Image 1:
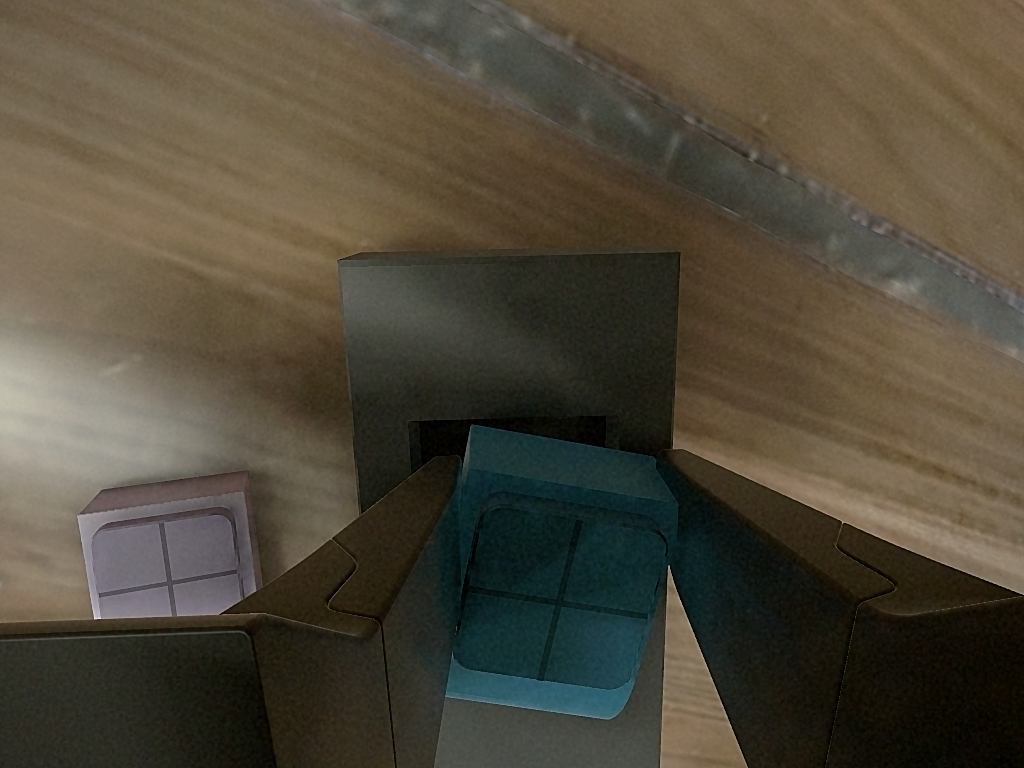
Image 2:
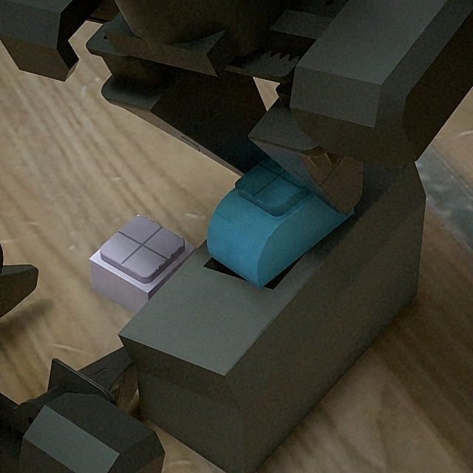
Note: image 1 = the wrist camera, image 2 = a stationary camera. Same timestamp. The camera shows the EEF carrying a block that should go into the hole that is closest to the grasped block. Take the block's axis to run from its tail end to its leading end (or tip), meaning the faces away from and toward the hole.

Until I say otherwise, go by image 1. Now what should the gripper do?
Turn the block 13 degrees counterclockwise, as seen from its tail end. Move the block 3 mm left and 1 mm to the near side. Then slide it straight in.
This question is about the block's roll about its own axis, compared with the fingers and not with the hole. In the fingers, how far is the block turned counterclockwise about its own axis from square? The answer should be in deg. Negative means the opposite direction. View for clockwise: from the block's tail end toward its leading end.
-12
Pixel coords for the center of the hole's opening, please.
[516, 556]
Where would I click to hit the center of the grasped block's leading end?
[534, 565]
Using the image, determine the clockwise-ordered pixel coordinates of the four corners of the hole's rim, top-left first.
[407, 421], [619, 415], [614, 677], [424, 683]
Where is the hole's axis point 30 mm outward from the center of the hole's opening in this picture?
[523, 667]
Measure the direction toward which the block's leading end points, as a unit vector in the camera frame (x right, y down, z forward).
[-0.04, -0.26, 0.96]
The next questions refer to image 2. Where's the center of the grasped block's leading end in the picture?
[282, 234]
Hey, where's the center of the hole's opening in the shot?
[278, 232]
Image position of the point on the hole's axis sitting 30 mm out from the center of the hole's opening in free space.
[253, 172]
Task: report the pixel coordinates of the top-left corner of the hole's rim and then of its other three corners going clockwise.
[283, 179], [354, 198], [273, 289], [203, 266]
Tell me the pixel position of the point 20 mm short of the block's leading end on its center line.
[266, 195]
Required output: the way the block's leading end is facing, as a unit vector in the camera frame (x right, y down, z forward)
[0.31, 0.71, 0.63]
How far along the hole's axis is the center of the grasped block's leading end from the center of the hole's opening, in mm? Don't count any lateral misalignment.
1 mm
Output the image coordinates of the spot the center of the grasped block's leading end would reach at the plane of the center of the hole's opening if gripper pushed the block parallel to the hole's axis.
[282, 236]
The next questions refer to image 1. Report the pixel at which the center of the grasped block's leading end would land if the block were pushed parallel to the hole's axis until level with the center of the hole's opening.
[534, 562]
